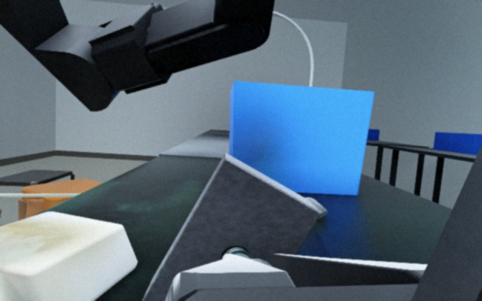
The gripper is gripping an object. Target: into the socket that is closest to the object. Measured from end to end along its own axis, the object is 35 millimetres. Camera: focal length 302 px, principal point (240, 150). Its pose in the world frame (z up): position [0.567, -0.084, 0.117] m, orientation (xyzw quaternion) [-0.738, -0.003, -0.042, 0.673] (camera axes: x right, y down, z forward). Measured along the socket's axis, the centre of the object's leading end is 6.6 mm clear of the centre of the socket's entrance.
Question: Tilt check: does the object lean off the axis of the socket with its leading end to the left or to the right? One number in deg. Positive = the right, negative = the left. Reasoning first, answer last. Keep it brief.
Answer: Leading end at (236, 262)
10 mm back along its center line: (240, 269)
If it were straight, that would be at (236, 273)
The difference has a component of 4.0 px to the right
At about 2.26 px/mm, that's 4.0 / 2.26 = 1.8 mm
Its back end leans asin(1.8 / 10) = 10° that way, so its leading end points to the left
Answer: -10
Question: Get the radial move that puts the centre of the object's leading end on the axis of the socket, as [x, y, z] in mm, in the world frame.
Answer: [0.2, 0.0, -2.5]
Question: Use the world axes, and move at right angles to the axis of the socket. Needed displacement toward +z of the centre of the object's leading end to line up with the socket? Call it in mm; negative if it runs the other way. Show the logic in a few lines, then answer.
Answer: Move to the right ≈ -0.1 mm, along [0.99, 0.00, 0.14]
Move further from the camera ≈ 2.5 mm, along [0.14, 0.00, -0.99]
z: -0.1 × 0.14 + 2.5 × -0.99 = -2.5 mm
Answer: -2.5
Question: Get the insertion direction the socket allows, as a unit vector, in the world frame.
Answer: [0.00, 1.00, 0.00]
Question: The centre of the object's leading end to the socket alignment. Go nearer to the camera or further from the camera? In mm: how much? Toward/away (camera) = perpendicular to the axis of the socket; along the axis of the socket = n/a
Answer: 2.5 mm further
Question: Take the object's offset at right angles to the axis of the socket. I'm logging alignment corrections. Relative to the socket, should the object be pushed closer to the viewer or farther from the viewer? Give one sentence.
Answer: It should be pushed farther from the viewer.
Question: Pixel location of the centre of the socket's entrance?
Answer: (235, 261)
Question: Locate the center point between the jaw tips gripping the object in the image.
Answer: (250, 269)
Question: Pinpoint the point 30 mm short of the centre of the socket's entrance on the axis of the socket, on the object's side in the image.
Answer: (238, 296)
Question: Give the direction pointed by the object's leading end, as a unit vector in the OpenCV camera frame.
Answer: [-0.22, 0.07, 0.97]
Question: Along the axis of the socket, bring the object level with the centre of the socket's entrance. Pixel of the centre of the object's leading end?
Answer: (235, 256)
